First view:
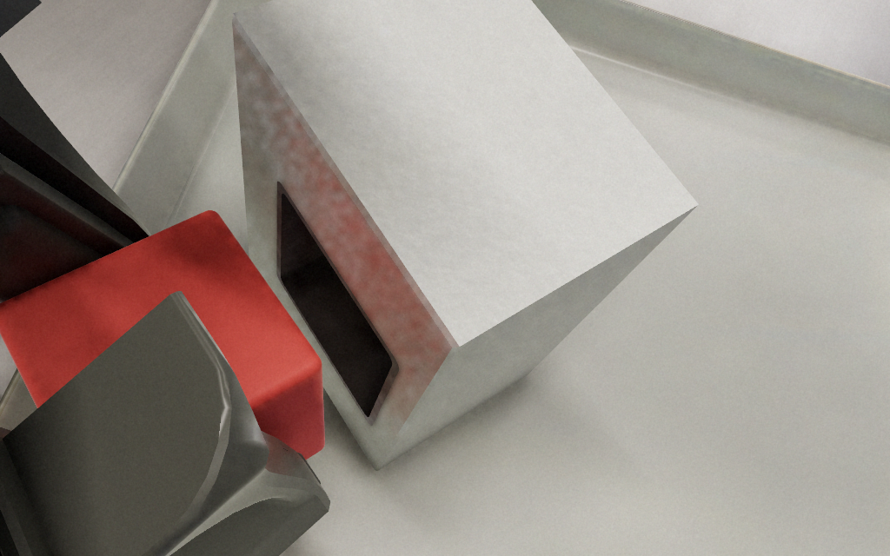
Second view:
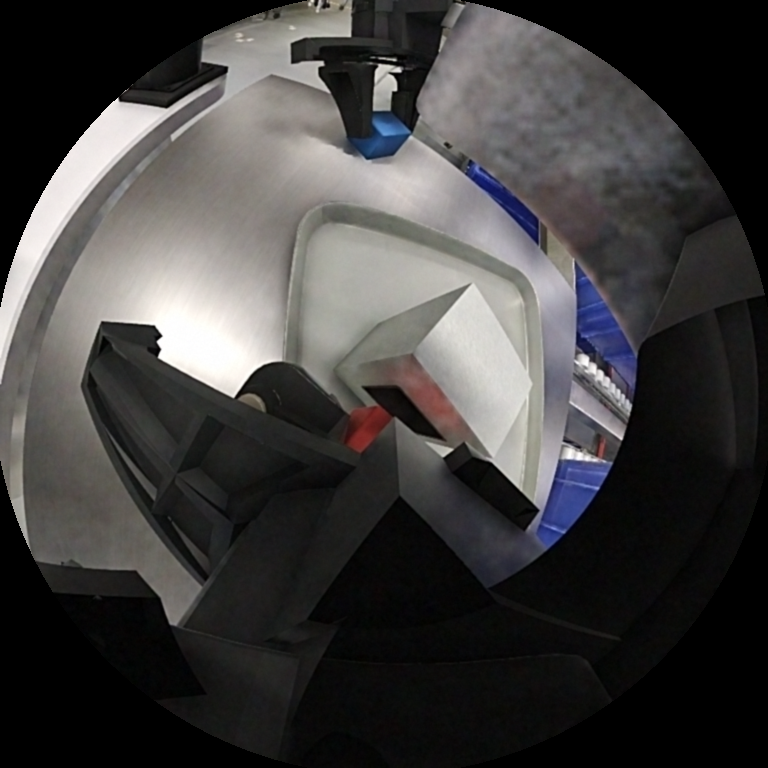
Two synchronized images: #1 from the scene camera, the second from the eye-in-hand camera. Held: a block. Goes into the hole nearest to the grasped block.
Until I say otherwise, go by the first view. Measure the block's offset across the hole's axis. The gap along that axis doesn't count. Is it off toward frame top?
Yes

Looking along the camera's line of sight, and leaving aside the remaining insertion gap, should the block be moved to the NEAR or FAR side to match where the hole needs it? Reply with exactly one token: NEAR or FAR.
FAR

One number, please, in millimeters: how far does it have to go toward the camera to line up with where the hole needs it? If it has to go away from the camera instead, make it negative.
-3.7 mm

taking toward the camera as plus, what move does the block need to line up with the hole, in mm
-3.7 mm
